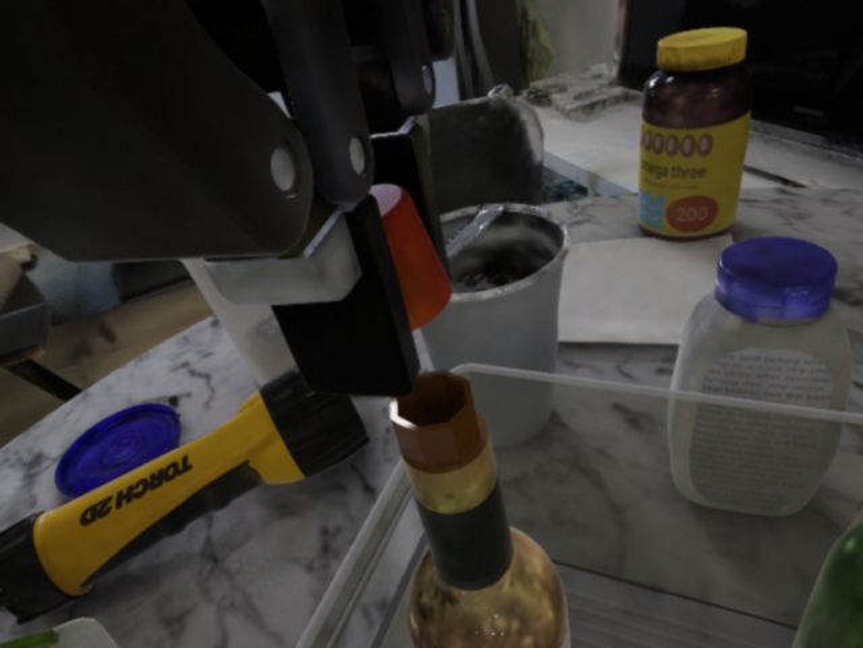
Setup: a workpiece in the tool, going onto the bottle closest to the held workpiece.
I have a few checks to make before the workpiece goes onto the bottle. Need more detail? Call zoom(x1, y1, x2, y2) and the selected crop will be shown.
zoom(270, 160, 540, 430)
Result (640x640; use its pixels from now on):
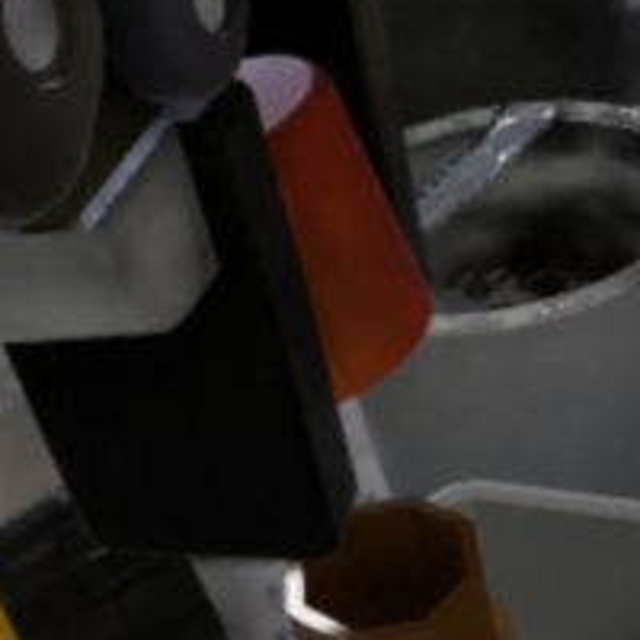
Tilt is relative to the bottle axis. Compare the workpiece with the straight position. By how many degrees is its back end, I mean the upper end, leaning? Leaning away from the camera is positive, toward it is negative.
+4°
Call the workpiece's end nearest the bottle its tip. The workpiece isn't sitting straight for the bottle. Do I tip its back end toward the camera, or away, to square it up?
Toward
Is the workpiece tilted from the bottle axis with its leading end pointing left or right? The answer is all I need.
right
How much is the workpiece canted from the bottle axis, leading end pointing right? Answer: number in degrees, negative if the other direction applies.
6
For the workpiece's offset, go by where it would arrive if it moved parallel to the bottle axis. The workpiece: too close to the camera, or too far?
Too far
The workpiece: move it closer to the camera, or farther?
Closer
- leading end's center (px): [300, 344]
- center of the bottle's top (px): [382, 566]
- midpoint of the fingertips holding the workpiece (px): [276, 413]
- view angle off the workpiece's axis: 61 deg
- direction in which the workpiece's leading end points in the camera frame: [0.30, 0.79, 0.53]
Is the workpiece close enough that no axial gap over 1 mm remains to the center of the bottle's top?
no
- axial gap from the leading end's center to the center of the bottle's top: 21 mm
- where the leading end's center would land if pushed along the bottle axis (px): [352, 531]
